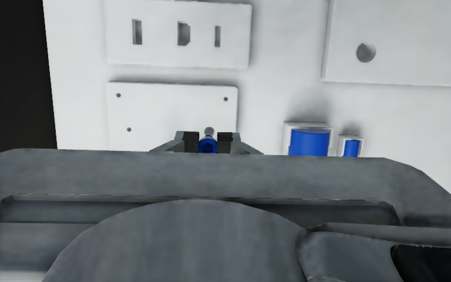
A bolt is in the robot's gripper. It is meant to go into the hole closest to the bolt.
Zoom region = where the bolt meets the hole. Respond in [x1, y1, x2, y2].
[150, 80, 250, 180]
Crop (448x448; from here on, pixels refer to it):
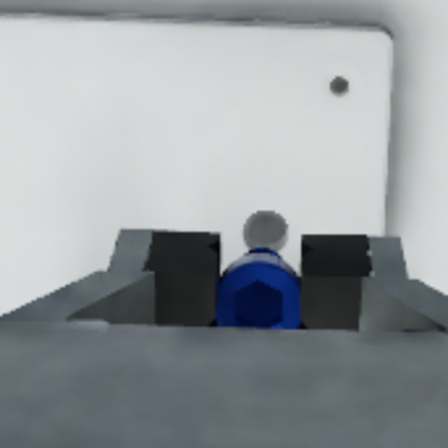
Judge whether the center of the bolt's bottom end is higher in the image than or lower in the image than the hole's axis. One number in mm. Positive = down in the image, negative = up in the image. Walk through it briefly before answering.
Leading end at (261, 272), hole at (265, 233)
Gap along the axis ≈ 47.7 mm
Pushed straight in, it lands at (264, 212)
Its miss has a component of 20.1 px up in the image
Scale that way ≈ 5.02 px/mm
Offset = 20.1 / 5.02 = 4.0 mm
Answer: -4.0
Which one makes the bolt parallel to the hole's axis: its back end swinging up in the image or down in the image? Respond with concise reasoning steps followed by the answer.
Leading end at (261, 272)
20 mm back along its center line: (259, 296)
If it were straight, that would be at (260, 305)
The difference has a component of 9.4 px up in the image
At about 6.63 px/mm, that's 9.4 / 6.63 = 1.4 mm
Its back end leans asin(1.4 / 20) = 4° that way, so its leading end points down in the image
Answer: down
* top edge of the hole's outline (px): (265, 210)
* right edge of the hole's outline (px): (288, 232)
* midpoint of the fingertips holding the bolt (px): (260, 273)
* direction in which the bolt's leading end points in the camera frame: [-0.04, -0.17, 0.98]
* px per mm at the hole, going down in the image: 5.0
